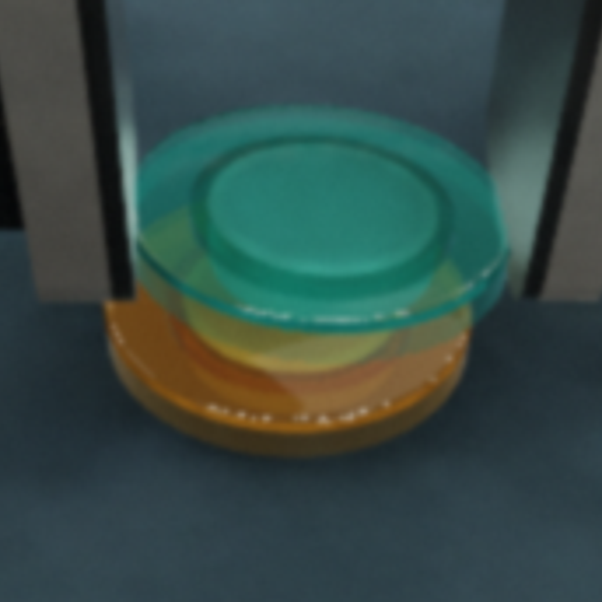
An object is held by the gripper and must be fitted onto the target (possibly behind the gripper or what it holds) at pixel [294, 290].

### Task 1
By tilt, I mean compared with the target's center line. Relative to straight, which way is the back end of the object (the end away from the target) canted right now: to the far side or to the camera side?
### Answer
Far side

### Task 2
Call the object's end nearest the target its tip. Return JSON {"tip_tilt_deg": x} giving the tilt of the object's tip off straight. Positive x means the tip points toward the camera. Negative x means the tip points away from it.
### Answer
{"tip_tilt_deg": 3}

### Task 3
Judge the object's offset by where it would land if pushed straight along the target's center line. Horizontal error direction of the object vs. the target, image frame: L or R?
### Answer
R

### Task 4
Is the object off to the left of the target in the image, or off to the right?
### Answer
It's off to the right.

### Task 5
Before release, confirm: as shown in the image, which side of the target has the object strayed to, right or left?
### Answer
Right

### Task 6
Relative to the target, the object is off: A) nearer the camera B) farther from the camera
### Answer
A

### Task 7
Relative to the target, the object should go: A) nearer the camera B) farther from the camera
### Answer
B
